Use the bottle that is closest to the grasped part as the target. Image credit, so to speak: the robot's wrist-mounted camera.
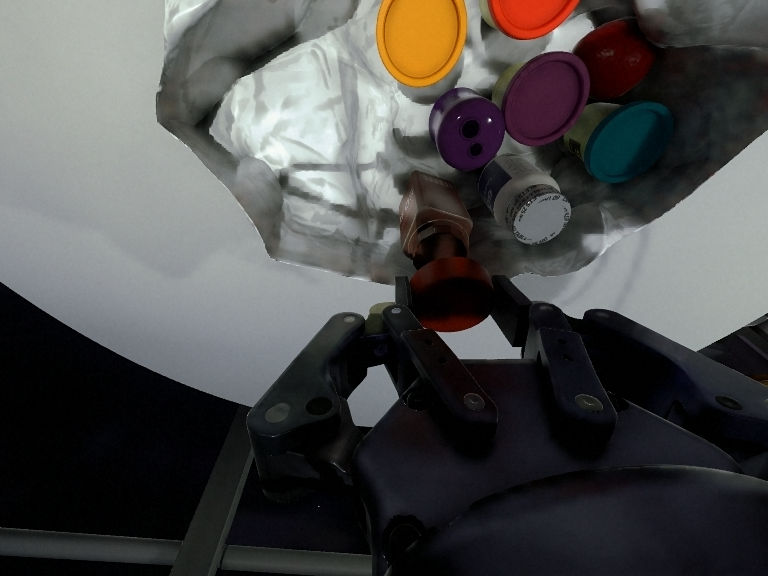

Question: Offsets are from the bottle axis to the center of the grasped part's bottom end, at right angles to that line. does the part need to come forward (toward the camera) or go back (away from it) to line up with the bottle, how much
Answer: back, 7.5 mm
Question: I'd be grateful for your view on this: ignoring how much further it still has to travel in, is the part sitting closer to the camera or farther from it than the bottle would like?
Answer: closer
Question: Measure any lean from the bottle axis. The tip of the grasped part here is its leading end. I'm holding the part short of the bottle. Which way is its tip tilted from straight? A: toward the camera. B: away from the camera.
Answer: A
